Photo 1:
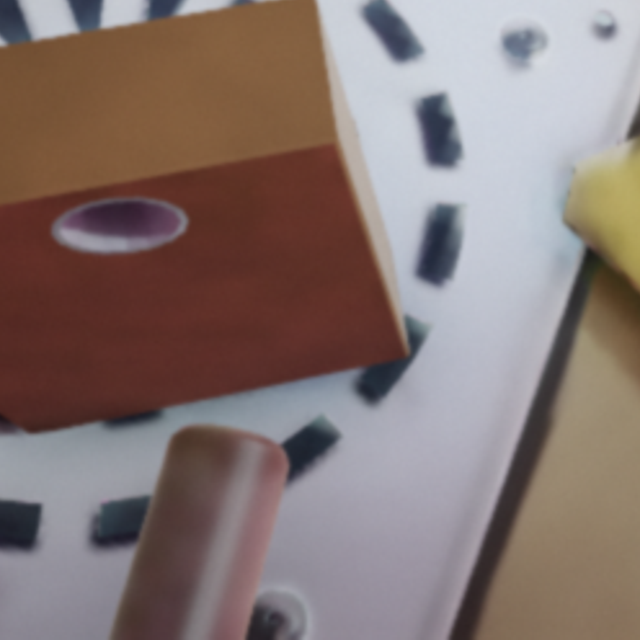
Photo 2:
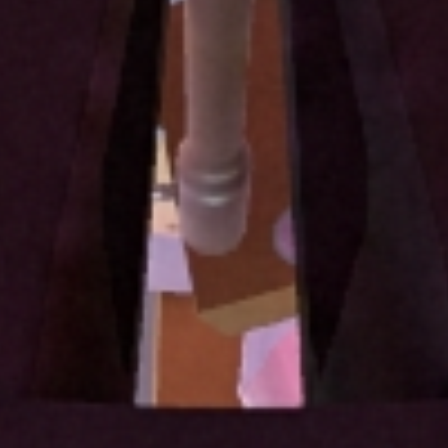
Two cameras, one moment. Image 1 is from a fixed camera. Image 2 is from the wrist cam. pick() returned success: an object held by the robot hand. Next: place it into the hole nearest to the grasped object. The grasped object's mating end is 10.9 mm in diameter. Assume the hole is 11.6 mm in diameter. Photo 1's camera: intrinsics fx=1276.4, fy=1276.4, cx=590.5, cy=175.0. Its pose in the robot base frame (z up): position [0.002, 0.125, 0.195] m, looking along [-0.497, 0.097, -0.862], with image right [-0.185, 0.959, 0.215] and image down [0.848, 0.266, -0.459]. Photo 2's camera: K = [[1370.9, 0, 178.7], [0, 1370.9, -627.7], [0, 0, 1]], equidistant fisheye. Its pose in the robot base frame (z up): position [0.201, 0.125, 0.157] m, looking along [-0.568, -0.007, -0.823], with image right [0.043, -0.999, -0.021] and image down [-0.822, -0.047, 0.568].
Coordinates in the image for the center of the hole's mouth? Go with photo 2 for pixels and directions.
(307, 233)
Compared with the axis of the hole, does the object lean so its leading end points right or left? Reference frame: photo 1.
Right
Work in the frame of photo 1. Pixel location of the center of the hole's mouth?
(121, 226)
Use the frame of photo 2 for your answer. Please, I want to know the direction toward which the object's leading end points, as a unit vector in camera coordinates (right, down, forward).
[0.01, 0.82, 0.58]
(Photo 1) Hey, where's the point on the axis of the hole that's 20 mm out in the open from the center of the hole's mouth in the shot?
(135, 411)
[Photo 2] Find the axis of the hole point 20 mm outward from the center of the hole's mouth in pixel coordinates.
(273, 199)
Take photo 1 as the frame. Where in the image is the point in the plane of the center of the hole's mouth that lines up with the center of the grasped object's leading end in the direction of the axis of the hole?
(205, 190)
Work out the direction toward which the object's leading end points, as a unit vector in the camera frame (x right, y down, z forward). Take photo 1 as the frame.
[0.13, -0.85, 0.50]
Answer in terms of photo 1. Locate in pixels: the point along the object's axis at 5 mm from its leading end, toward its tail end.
(217, 495)
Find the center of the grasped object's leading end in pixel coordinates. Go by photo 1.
(232, 442)
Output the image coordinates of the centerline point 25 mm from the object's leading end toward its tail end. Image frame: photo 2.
(213, 177)
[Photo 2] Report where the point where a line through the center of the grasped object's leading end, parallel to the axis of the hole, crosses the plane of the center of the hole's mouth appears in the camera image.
(262, 269)
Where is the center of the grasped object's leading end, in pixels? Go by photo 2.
(212, 227)
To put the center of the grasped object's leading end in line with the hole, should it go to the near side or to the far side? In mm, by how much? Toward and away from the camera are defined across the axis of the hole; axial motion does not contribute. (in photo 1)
6.7 mm to the far side
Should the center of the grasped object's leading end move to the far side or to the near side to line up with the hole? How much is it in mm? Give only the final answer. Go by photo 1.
6.7 mm to the far side
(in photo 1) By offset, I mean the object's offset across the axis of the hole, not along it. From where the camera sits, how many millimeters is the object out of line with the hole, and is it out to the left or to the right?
8.5 mm, to the right
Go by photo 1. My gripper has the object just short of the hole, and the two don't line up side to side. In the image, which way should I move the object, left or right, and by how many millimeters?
Left, 8.5 mm
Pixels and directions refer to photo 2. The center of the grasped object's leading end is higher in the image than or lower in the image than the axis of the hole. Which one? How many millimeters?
6.2 mm lower
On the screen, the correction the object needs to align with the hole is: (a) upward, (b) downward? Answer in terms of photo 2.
(a) upward
